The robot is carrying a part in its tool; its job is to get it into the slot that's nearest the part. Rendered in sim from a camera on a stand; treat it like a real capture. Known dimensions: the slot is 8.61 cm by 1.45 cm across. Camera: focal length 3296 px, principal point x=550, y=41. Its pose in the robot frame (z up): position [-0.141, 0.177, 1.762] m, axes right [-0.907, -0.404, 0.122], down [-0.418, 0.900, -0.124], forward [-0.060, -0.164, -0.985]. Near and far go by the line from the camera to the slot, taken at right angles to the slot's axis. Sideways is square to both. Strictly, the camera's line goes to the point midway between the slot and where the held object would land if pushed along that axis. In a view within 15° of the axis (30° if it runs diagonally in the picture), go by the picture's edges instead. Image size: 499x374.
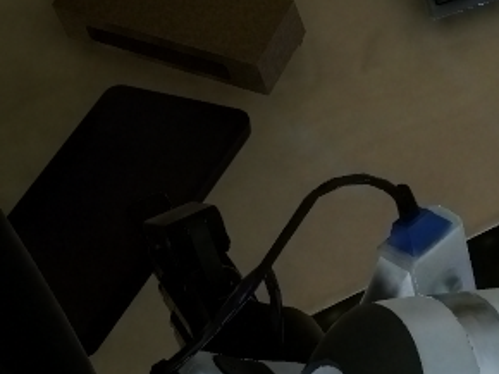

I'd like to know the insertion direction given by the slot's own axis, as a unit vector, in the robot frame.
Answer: [-0.08, -0.94, -0.33]

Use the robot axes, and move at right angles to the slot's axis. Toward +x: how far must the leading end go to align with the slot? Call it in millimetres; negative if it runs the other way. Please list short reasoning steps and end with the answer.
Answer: Move to the right ≈ -25.1 mm, along [-0.99, 0.10, -0.05]
Move further from the camera ≈ 1.6 mm, along [0.08, 0.32, -0.94]
x: -25.1 × -0.99 + 1.6 × 0.08 = 25.0 mm
=> 25.0

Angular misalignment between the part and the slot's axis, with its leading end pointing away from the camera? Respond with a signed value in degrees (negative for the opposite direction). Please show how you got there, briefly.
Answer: If it were straight, the part would be seen about 65° from end-on
It's seen about 50° from end-on
Its rear end leans 65 - 50 = 15° nearer to the camera, so its leading end points further from the camera
=> 15

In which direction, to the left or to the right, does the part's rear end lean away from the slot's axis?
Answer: Left

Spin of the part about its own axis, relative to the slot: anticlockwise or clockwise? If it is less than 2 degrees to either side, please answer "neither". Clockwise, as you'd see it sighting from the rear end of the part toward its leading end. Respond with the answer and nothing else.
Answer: neither

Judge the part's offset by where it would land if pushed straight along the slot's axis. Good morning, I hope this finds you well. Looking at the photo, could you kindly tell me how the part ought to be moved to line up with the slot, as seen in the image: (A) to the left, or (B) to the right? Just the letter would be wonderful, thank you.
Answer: A

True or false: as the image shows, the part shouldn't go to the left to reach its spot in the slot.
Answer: False

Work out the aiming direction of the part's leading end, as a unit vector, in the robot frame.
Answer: [-0.14, -0.81, -0.57]

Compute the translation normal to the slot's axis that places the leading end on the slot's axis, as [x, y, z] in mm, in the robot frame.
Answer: [25.1, -2.0, -0.3]
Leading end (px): x=184, y=103
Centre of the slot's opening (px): x=157, y=52
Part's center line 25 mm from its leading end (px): x=161, y=133
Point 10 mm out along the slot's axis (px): x=148, y=67
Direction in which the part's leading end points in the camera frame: [0.38, -0.60, 0.70]
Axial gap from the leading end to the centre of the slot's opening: 18.0 mm
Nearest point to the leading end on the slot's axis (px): x=141, y=79
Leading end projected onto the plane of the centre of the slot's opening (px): x=200, y=75
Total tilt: 16 degrees
